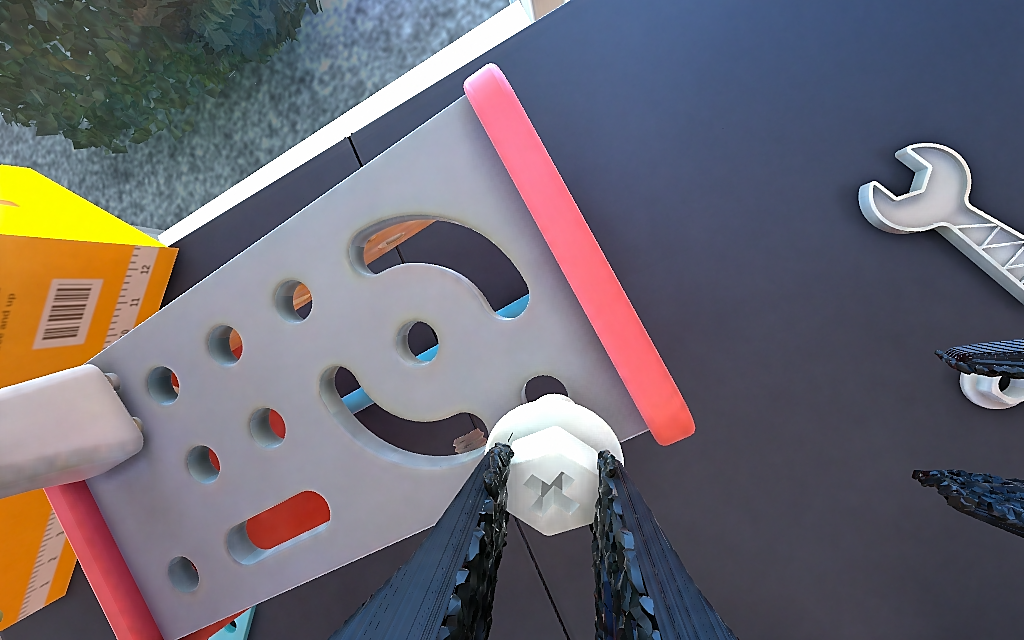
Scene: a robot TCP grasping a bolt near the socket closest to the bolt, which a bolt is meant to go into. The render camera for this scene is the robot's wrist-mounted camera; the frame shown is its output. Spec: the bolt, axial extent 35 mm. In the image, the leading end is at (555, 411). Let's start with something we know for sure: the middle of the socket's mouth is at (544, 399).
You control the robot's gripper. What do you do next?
Swing the bolt's back end 7 deg left and 11 deg to the near side, pivoting on its leading end. Move the bolt 4.6 mm left and 1.2 mm to the near side. Then guide it straight in.
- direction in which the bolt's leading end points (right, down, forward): [0.13, -0.28, 0.95]
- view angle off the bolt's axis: 30 deg
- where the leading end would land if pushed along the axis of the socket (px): (556, 407)
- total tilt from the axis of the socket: 13 deg
